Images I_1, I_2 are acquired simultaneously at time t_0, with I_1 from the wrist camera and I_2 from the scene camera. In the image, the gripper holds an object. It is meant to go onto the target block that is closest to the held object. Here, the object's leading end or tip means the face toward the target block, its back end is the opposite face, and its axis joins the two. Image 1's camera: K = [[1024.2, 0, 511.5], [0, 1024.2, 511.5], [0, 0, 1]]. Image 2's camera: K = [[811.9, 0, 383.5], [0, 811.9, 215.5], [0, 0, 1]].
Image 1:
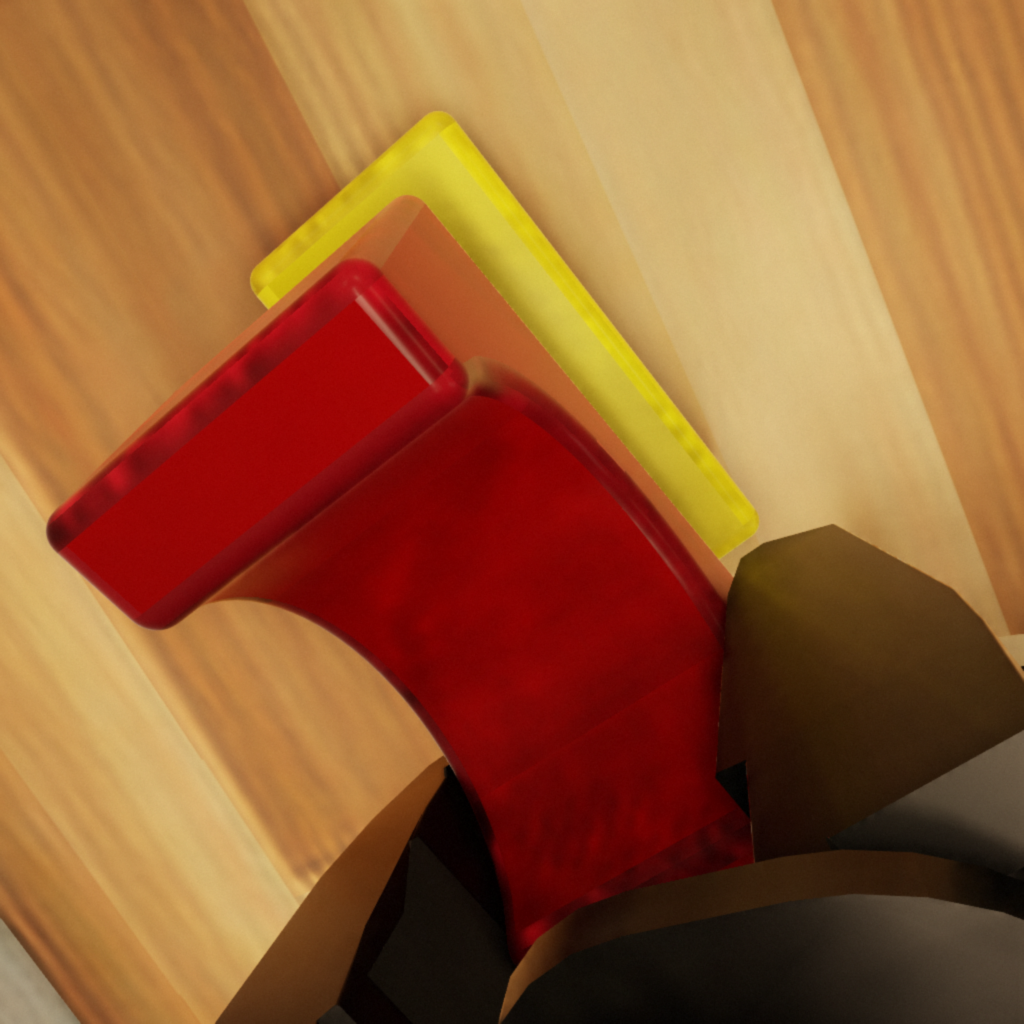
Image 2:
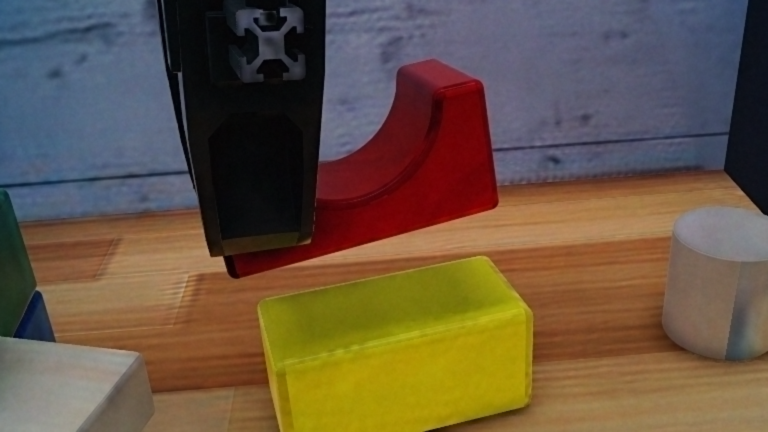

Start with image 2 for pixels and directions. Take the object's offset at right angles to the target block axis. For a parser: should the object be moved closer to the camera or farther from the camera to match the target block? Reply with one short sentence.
It should be moved closer to the camera.

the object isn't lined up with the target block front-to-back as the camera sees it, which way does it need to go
forward, toward the camera

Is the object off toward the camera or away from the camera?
away from the camera

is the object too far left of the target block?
yes

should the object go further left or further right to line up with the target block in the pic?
further right

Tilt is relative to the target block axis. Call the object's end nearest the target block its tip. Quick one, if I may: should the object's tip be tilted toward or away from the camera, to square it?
Away

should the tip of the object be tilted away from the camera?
yes

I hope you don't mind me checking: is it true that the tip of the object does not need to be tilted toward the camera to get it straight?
Yes

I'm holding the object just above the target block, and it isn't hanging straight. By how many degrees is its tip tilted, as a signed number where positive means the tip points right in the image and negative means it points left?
6°

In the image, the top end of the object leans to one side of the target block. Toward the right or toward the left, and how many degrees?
Toward the left, 6°

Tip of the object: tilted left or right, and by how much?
Right by 6°
